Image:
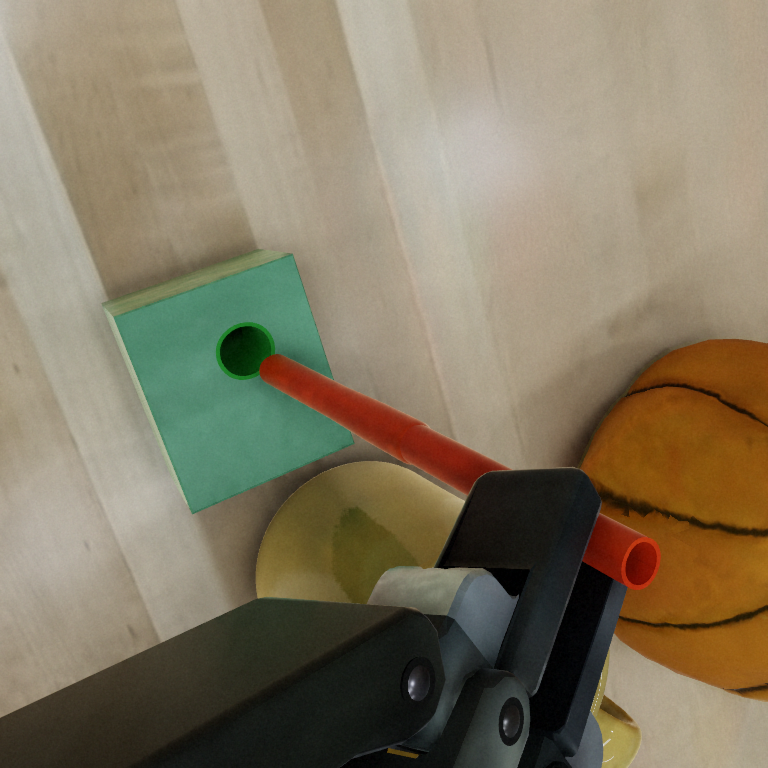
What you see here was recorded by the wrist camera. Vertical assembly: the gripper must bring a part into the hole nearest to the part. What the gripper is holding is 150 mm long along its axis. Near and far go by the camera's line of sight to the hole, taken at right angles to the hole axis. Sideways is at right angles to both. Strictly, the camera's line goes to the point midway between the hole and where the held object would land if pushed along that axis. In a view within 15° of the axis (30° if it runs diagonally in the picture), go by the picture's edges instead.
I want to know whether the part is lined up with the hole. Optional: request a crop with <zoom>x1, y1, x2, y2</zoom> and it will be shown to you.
<zoom>200, 270, 370, 440</zoom>
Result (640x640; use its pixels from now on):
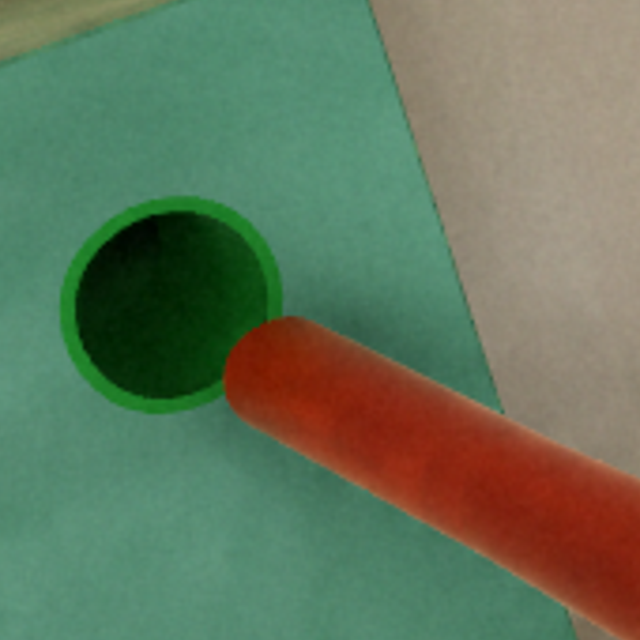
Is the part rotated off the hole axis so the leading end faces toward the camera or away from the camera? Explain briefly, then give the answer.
If it were straight, the part would be seen about 18° from end-on
It's seen about 25° from end-on
Its tail end leans 25 - 18 = 7° away from the camera, so its leading end points toward the camera
Final answer: Toward
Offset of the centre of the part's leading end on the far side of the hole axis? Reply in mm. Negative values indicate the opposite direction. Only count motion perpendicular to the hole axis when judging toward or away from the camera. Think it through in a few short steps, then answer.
Leading end at [281, 373], hole at [172, 305]
Gap along the axis ≈ 3.4 mm
Pushed straight in, it lands at [270, 366]
Its miss has a component of 115.3 px away from the camera
Scale that way ≈ 12.01 px/mm
Offset = 115.3 / 12.01 = 9.6 mm
Final answer: +9.6
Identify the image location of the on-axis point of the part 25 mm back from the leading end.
[408, 440]
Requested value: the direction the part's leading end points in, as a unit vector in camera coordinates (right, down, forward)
[-0.48, -0.21, 0.85]
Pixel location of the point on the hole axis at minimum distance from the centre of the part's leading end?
[182, 311]
